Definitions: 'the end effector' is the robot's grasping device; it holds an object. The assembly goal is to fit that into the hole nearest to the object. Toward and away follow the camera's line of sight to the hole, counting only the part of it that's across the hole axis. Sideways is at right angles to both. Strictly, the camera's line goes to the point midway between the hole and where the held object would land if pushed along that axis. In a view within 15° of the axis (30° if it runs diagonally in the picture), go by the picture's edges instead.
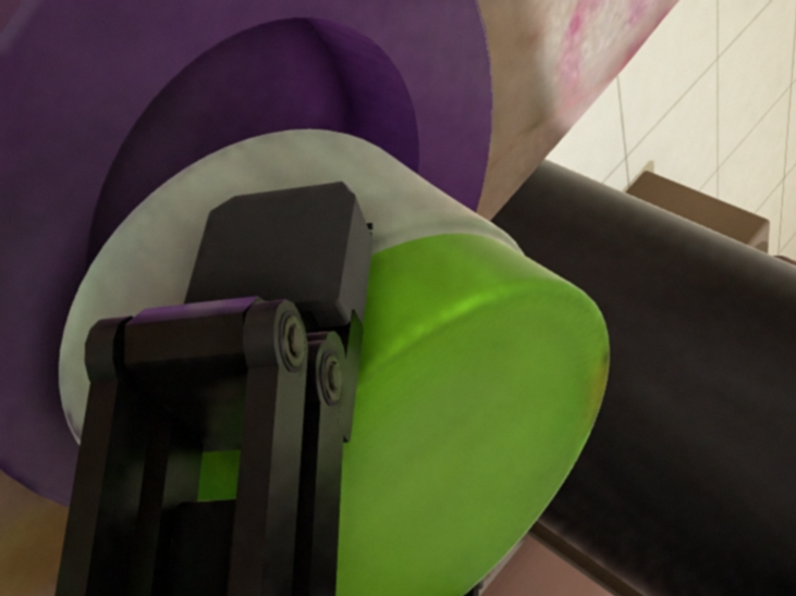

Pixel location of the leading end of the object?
[250, 310]
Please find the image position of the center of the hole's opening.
[275, 227]
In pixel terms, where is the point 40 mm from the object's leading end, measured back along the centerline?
[400, 461]
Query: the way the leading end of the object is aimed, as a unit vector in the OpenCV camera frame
[-0.62, -0.53, 0.58]
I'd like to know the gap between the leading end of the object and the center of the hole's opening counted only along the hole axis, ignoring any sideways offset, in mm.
5.0 mm
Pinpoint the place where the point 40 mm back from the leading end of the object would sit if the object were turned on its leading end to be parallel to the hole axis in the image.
[427, 431]
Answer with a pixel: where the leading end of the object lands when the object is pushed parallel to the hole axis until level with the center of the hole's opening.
[231, 297]
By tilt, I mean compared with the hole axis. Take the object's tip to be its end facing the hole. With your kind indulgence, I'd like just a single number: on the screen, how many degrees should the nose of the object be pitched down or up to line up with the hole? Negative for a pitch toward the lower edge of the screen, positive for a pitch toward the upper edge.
-8°
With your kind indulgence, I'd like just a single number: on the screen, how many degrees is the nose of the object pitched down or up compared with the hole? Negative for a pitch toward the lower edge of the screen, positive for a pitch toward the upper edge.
+8°
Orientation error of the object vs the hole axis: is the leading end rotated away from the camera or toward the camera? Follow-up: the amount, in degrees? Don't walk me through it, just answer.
away, 2°
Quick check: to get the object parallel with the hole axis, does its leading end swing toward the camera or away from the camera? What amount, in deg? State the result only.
toward, 2°
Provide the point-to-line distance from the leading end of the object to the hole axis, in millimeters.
13.7 mm
